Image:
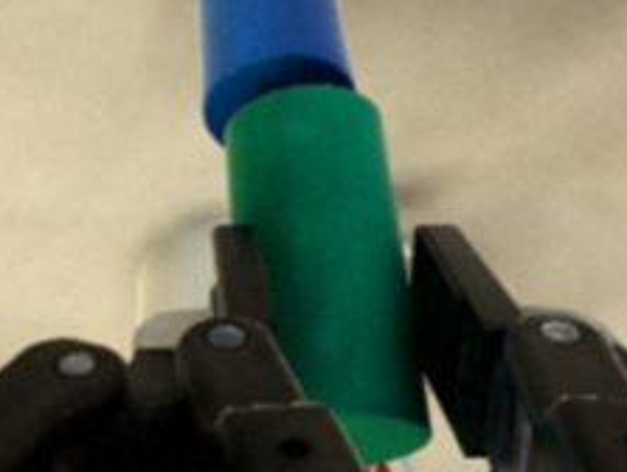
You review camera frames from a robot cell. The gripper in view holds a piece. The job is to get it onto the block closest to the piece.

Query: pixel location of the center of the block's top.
[280, 112]

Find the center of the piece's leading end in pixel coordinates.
[302, 130]

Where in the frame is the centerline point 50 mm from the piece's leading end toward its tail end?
[331, 382]

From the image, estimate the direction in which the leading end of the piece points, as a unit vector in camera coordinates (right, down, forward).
[-0.03, -0.88, 0.48]

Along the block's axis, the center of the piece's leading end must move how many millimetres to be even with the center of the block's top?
5.3 mm

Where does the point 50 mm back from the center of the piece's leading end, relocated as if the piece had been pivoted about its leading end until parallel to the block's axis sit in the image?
[334, 360]

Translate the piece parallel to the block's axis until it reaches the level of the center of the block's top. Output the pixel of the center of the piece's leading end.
[299, 110]

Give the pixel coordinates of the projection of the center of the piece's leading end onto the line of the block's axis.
[282, 132]

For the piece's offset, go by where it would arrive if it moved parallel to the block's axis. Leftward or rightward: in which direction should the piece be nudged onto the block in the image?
Leftward

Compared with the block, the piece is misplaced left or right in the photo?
Right

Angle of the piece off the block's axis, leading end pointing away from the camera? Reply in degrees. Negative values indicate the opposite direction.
-10

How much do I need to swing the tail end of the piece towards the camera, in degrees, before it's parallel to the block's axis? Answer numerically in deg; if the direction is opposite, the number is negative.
10

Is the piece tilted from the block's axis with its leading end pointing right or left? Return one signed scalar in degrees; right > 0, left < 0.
1
